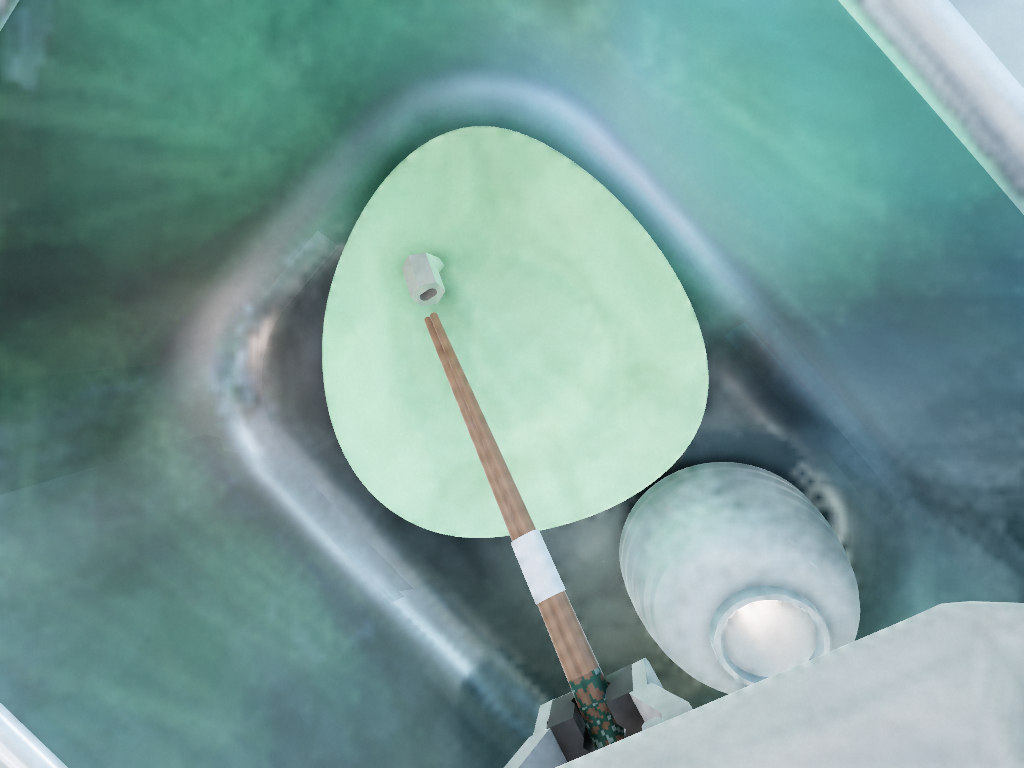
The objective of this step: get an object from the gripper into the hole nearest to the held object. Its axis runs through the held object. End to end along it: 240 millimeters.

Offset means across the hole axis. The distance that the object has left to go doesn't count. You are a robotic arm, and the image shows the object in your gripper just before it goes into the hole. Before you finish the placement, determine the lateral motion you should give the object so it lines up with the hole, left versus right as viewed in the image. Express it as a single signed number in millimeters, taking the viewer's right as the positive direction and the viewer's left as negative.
+2.6 mm
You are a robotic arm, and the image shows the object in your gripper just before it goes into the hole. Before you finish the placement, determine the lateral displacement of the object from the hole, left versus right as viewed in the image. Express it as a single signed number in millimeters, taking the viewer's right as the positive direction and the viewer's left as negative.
-2.6 mm
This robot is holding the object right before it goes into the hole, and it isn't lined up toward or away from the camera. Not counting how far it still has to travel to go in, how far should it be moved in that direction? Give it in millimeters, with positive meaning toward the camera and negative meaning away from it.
-3.3 mm
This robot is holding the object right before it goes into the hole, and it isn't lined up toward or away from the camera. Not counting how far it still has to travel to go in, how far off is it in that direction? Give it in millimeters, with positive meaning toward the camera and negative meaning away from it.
+3.3 mm
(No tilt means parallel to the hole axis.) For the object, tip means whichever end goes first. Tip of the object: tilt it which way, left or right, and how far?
4° to the right
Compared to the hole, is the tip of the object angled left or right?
Left.
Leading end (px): [430, 316]
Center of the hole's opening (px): [428, 294]
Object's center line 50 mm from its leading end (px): [464, 395]
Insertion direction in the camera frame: [-0.33, -0.81, 0.48]
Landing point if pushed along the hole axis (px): [422, 291]
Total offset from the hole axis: 4.2 mm
